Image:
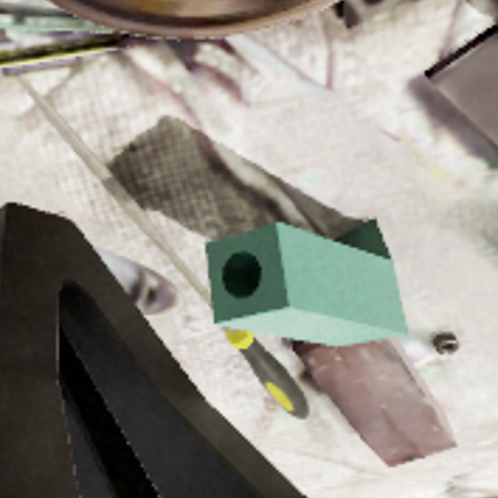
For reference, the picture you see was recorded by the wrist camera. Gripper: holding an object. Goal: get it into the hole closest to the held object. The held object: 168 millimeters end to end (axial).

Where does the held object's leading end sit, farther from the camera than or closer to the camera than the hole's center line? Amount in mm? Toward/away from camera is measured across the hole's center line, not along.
12.1 mm closer
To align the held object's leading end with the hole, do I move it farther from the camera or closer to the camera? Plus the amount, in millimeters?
12.1 mm farther
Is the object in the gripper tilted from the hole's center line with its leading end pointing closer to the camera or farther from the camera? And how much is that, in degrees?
6 degrees closer
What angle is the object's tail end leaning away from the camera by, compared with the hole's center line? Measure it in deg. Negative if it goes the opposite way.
6
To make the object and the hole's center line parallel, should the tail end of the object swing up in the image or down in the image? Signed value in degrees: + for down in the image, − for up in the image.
4
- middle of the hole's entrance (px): (241, 274)
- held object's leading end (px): (175, 301)
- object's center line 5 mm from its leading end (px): (156, 295)
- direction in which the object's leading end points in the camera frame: [0.76, 0.34, 0.56]
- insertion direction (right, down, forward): [0.71, 0.27, 0.65]
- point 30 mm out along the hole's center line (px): (153, 252)
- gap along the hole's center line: 34.9 mm
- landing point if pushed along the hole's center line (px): (281, 322)
